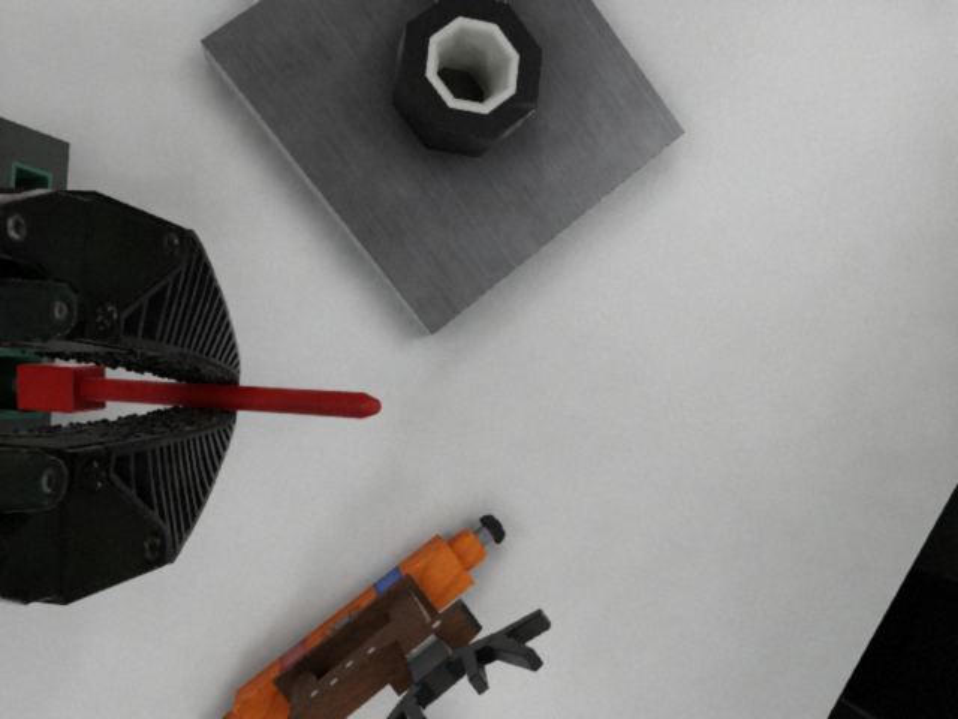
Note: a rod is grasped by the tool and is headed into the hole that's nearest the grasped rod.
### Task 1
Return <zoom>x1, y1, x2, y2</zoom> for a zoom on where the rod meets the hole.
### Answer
<zoom>0, 280, 190, 470</zoom>
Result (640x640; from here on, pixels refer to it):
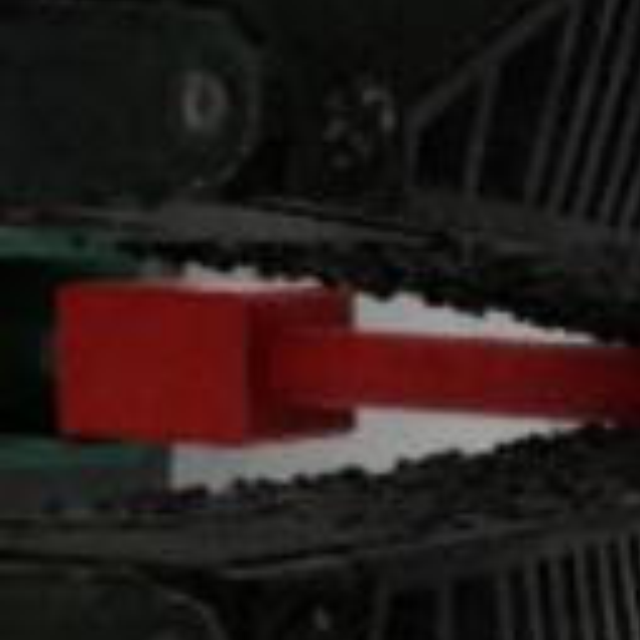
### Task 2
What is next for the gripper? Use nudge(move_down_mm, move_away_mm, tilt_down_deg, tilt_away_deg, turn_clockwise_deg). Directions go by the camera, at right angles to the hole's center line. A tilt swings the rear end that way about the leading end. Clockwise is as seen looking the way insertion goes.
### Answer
nudge(0.1, 4.7, 0, 4, 5)
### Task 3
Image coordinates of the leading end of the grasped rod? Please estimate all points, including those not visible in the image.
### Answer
[56, 350]
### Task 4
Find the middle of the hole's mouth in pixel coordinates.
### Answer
[61, 352]
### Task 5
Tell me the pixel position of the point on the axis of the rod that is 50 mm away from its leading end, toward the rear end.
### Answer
[530, 379]
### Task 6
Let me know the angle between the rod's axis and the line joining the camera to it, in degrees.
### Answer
38°
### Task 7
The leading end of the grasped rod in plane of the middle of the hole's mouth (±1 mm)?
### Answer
No
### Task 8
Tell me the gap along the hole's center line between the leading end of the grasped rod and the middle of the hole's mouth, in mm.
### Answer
4.6 mm
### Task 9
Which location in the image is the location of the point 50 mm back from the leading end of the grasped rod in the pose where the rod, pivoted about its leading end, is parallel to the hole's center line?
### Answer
[564, 385]
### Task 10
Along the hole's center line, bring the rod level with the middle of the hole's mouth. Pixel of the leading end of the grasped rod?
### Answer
[13, 347]
